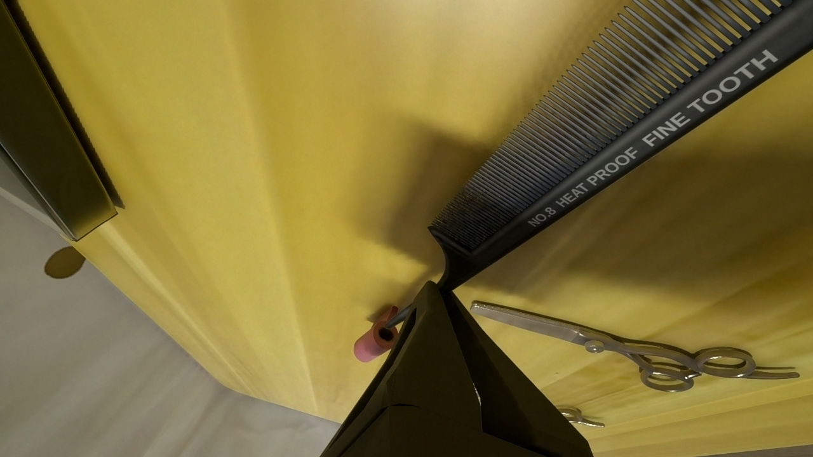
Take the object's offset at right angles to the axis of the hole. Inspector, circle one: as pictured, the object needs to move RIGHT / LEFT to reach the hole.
Right
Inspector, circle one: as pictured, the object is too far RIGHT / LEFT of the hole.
Left
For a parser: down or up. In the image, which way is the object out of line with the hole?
up
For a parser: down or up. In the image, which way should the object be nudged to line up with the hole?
down
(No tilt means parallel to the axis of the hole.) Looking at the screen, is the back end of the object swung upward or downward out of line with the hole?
downward
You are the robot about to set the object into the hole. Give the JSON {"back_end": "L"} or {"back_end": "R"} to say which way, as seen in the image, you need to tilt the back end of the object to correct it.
{"back_end": "R"}
